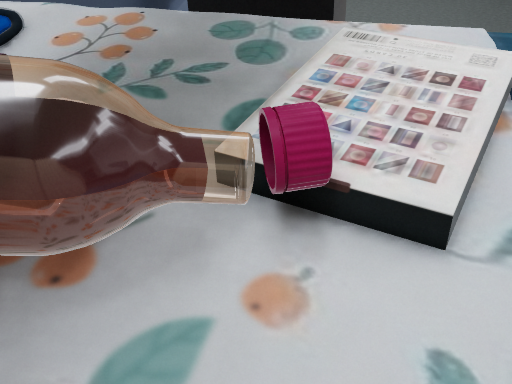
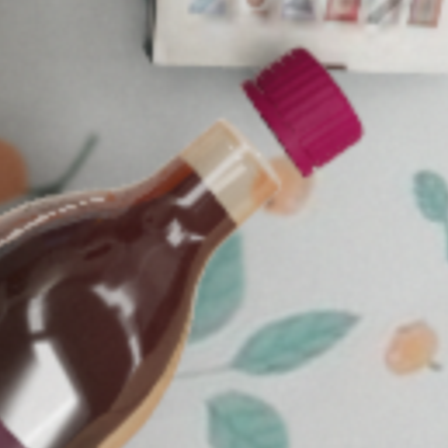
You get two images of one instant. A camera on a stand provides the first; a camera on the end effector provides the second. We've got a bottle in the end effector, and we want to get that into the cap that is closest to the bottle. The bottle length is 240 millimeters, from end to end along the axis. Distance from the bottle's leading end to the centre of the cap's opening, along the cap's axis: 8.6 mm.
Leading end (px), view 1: (245, 168)
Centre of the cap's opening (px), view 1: (267, 151)
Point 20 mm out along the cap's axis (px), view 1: (211, 160)
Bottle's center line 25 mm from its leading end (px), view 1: (174, 164)
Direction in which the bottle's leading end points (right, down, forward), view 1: [0.96, 0.04, 0.27]
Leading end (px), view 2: (249, 153)
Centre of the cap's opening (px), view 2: (272, 130)
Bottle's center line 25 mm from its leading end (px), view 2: (181, 216)
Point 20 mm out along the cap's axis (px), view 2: (211, 174)
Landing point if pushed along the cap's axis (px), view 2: (275, 134)
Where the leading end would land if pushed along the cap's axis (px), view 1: (270, 164)
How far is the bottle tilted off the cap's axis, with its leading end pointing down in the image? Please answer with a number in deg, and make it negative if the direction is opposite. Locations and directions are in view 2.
-7
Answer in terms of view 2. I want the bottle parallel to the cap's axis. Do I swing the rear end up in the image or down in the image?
Up
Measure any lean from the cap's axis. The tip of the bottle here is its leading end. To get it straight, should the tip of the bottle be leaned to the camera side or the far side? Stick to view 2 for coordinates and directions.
Lean it 13° to the camera side.
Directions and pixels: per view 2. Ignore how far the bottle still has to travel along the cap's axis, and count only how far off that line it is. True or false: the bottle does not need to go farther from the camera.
True
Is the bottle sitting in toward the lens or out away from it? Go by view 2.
out
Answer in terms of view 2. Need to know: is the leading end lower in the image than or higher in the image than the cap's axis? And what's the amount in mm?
1 mm lower
